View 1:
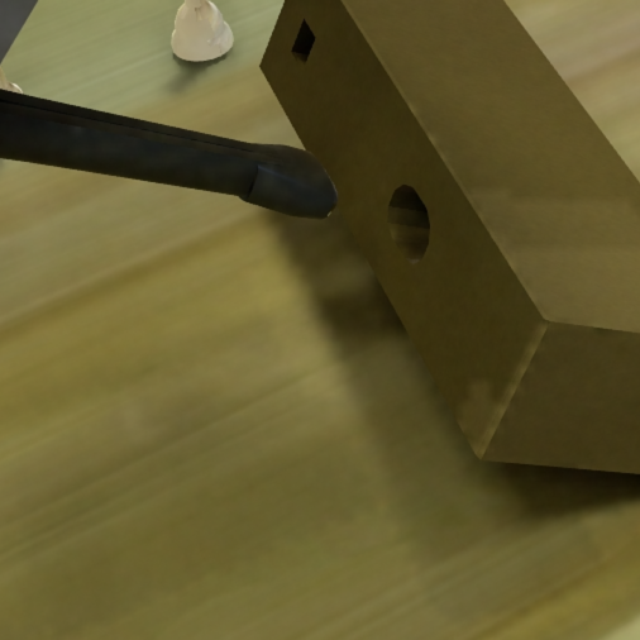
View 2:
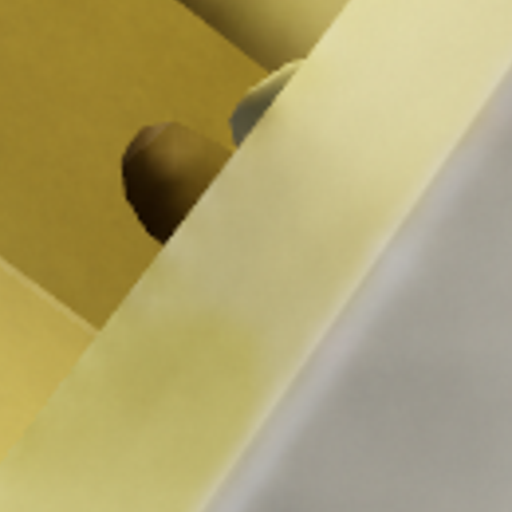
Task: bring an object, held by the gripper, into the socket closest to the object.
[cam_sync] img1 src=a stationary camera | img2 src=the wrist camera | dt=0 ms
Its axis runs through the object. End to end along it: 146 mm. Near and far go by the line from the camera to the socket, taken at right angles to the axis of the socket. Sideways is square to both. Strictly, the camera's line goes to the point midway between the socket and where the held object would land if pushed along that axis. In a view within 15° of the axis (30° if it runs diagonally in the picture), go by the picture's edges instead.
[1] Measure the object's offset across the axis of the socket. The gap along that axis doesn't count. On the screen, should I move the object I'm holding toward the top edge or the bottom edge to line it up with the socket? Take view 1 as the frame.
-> bottom

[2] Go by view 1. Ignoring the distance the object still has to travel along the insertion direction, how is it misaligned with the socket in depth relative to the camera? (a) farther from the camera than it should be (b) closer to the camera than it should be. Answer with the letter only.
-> b

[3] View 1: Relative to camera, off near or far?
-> Near

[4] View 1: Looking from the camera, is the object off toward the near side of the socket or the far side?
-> Near side
